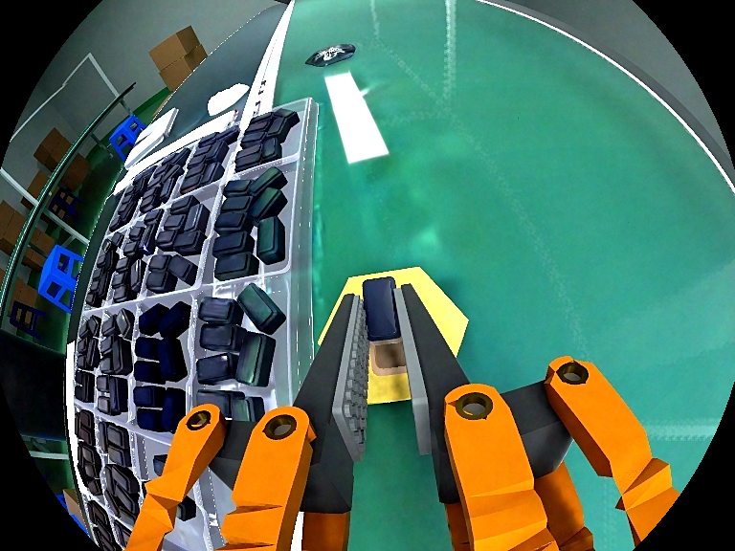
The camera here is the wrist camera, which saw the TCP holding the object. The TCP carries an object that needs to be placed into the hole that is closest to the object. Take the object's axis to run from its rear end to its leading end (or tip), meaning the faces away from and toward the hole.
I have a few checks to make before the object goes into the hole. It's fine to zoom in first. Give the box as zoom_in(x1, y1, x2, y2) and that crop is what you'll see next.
zoom_in(300, 210, 480, 390)
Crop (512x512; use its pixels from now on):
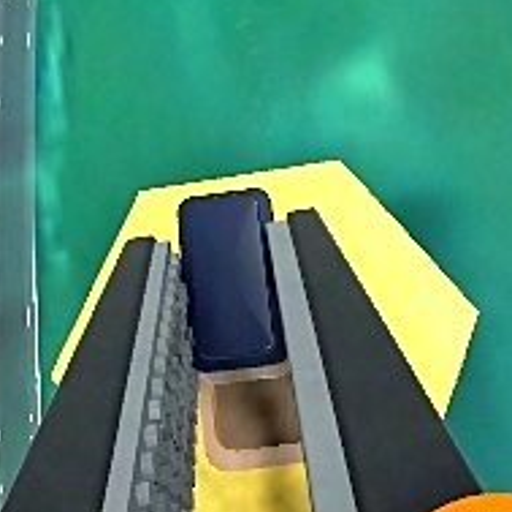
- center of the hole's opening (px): [263, 348]
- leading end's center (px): [238, 296]
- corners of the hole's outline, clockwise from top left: [195, 264], [305, 247], [336, 436], [217, 453]
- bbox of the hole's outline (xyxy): [195, 247, 336, 453]
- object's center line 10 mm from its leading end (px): [231, 278]
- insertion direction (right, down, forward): [0.14, 0.41, 0.90]
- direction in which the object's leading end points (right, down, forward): [0.16, 0.40, 0.90]
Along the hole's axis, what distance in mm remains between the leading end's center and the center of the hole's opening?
Unclear when looking along the axis: about 0 to 7 mm. A side view would settle it.
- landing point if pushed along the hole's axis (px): [239, 299]
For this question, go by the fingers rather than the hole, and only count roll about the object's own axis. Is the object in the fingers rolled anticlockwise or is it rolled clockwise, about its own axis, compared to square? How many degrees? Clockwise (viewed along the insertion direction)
clockwise, 2°
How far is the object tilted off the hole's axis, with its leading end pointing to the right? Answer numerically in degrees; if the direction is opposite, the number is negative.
1
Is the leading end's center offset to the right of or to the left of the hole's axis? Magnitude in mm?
left, 4 mm
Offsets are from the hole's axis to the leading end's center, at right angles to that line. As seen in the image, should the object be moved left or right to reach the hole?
Right
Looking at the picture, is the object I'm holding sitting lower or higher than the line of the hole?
higher
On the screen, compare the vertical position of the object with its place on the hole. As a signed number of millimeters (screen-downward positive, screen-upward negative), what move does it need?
+8 mm
